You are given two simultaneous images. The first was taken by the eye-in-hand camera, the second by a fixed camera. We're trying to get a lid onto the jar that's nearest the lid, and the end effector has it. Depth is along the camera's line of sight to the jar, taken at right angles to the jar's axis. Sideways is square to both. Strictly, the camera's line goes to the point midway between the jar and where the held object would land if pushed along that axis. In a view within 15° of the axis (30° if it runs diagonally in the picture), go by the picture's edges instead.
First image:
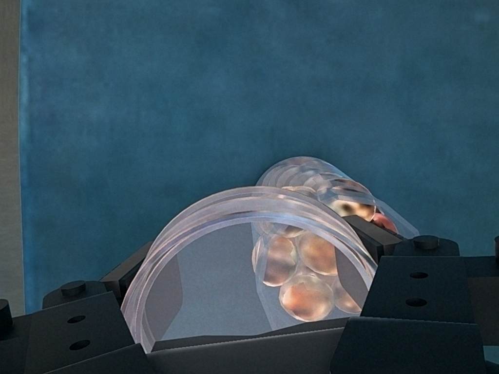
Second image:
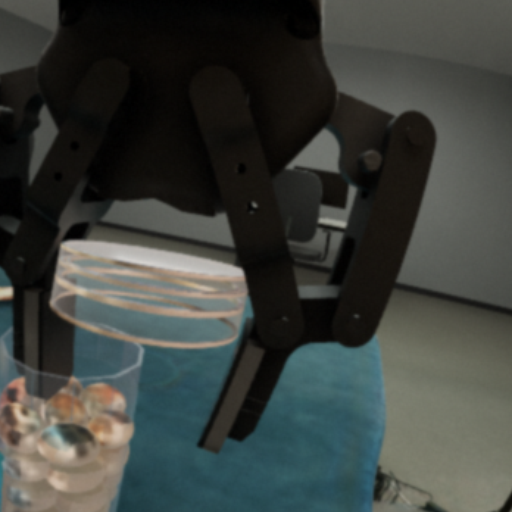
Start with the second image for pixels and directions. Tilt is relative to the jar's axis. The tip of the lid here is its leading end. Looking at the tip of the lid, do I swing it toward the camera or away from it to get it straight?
Away

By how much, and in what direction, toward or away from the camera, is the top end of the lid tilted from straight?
5.6° away from the camera

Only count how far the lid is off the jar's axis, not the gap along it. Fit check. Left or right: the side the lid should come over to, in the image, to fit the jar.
Left

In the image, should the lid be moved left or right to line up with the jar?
Left

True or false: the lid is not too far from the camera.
True

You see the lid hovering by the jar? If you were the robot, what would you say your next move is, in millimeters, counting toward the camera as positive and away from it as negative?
-14 mm

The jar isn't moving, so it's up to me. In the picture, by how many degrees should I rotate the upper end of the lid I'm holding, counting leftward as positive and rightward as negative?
2.1°

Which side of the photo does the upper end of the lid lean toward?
The right.

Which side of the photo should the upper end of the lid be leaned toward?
The left.
